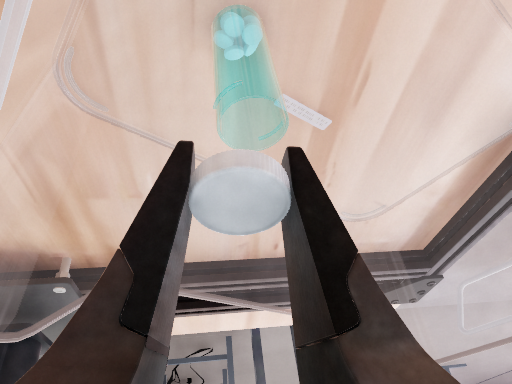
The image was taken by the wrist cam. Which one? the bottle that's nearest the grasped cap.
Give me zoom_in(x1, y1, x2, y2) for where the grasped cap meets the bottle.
zoom_in(120, 50, 340, 270)
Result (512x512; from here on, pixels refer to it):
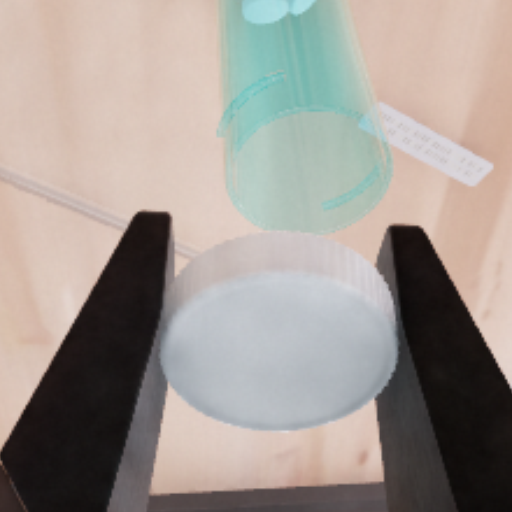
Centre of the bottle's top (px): (310,176)
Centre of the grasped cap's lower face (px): (279,318)
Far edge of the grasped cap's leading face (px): (291,391)
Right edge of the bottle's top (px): (394,165)
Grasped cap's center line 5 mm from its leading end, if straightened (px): (282,353)
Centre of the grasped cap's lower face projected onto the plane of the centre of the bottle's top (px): (263,177)

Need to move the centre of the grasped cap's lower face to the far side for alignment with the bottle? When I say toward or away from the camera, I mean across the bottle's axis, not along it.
Yes

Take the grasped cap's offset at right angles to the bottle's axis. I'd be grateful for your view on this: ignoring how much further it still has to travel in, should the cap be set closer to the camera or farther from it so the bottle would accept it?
farther

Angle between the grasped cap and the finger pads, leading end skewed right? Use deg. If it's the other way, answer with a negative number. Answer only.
0

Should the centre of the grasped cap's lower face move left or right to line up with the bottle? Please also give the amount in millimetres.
Right, 6 mm

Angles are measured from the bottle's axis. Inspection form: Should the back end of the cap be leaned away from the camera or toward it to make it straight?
The back end should be leaned 5° away from the camera.
